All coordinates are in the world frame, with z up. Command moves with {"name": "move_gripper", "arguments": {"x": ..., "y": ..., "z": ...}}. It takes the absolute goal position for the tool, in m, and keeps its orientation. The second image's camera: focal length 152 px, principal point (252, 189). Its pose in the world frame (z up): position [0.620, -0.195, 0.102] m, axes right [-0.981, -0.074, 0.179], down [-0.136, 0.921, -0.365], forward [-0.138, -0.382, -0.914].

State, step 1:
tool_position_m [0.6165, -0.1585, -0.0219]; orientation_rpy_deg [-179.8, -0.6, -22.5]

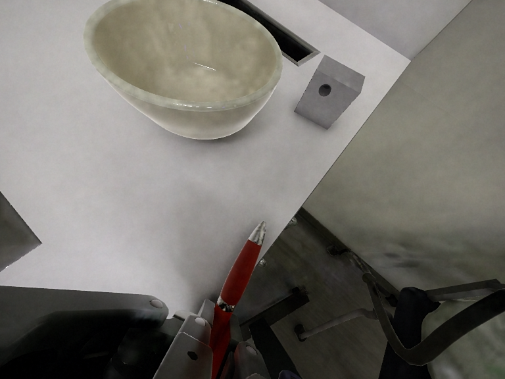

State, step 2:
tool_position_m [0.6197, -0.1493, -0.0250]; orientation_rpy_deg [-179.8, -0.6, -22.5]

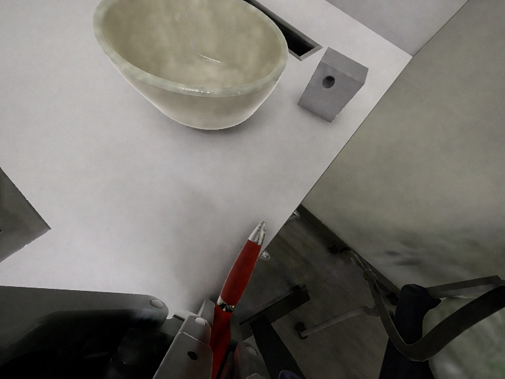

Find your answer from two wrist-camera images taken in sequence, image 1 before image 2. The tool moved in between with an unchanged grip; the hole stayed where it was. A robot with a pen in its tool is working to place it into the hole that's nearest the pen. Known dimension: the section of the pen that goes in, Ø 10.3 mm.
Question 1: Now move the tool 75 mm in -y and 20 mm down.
{"name": "move_gripper", "arguments": {"x": 0.6197, "y": -0.2243, "z": -0.0450}}
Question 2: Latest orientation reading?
[-179.8, -0.6, -22.5]
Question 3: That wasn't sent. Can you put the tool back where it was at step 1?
{"name": "move_gripper", "arguments": {"x": 0.6165, "y": -0.1585, "z": -0.0219}}
